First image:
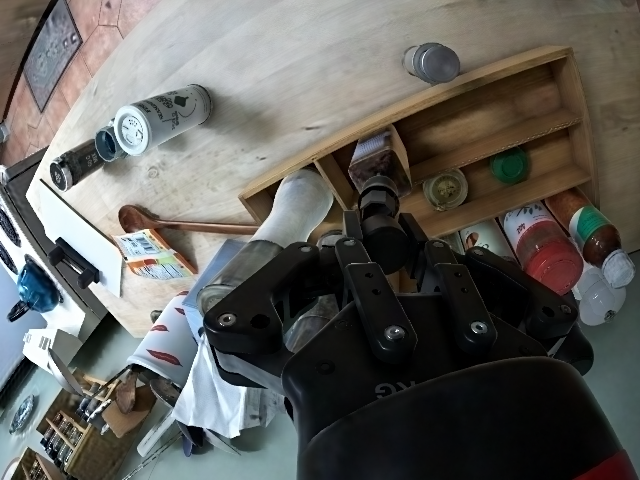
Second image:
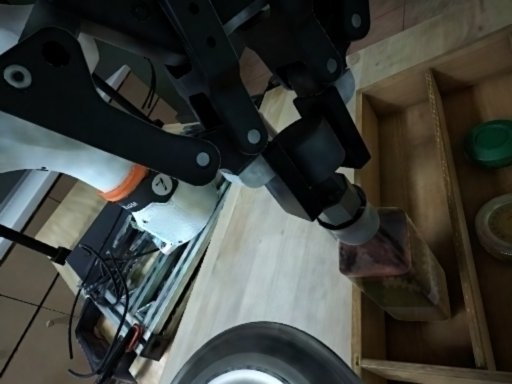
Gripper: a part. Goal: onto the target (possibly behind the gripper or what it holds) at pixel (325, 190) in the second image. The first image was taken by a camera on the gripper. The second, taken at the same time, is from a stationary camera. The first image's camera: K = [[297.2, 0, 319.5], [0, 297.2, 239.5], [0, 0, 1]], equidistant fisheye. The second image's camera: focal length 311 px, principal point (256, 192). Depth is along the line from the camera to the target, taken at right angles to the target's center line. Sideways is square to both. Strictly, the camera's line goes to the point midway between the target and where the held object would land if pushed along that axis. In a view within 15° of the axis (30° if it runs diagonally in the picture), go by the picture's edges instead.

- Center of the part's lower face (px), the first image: (379, 237)
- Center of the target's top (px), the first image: (377, 216)
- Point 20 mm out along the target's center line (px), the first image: (375, 235)
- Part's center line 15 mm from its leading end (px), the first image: (384, 250)
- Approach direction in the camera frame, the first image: [0.21, -0.57, 0.79]
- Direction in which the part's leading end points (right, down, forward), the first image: [0.00, -0.42, 0.91]
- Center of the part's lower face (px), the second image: (316, 167)
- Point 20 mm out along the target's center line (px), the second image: (303, 165)
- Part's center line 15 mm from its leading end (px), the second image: (297, 139)
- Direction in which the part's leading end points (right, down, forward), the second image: [0.58, 0.72, 0.39]
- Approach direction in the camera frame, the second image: [0.61, 0.53, 0.59]
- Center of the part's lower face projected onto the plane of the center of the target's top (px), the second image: (333, 188)
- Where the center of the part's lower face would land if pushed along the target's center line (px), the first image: (380, 222)
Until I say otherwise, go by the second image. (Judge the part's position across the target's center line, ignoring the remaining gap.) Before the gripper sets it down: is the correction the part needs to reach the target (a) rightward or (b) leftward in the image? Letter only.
b
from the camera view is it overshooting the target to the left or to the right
to the right
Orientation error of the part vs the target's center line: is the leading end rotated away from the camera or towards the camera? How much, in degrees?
Towards, 15 degrees
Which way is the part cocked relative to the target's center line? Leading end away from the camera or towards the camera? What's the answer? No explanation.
Towards
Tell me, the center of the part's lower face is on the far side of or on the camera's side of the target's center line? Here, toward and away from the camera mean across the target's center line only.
Camera's side
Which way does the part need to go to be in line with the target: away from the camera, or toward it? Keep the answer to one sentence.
It needs to go away from the camera.
